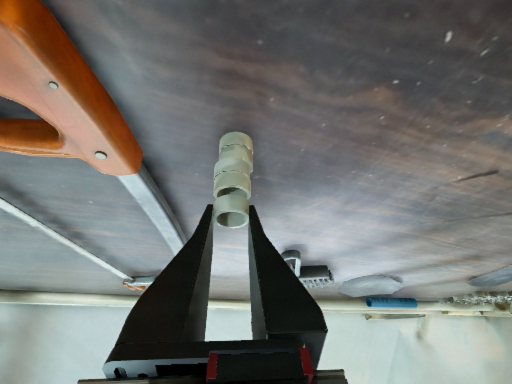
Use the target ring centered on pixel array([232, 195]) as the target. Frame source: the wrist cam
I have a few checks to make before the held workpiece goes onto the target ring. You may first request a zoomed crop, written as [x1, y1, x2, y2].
[200, 140, 300, 240]
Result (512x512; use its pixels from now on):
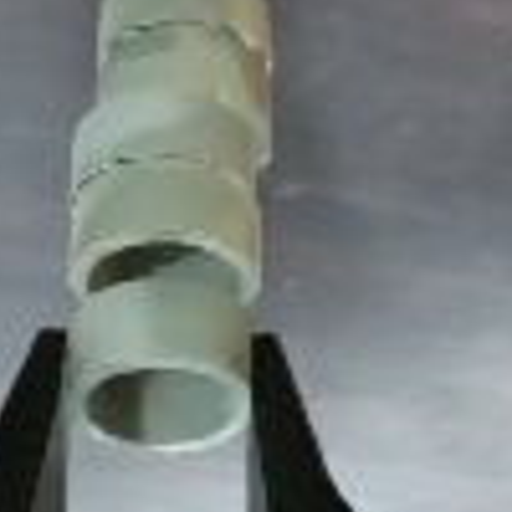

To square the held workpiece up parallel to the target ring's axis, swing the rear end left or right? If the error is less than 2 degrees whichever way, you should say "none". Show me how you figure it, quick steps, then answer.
Leading end at [163, 329]
10 mm back along its center line: [161, 405]
If it were straight, that would be at [161, 407]
The difference has a component of 0.3 px left
At about 9.05 px/mm, that's 0.3 / 9.05 = 0.0 mm
Its rear end leans asin(0.0 / 10) = 0° that way
So: none

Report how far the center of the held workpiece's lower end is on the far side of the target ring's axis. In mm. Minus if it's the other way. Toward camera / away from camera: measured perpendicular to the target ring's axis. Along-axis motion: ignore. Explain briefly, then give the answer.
Leading end at [163, 329], target ring at [165, 284]
Gap along the axis ≈ 1.3 mm
Pushed straight on, it lands at [163, 319]
Its miss has a component of 34.8 px farther from the camera
Scale that way ≈ 4.6 px/mm
Offset = 34.8 / 4.6 = 7.6 mm
So: 7.6

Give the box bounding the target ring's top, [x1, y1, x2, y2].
[69, 231, 259, 332]

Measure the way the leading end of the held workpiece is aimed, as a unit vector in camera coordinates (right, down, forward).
[-0.03, -0.81, 0.58]

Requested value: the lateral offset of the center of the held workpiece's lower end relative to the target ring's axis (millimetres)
7.6 mm
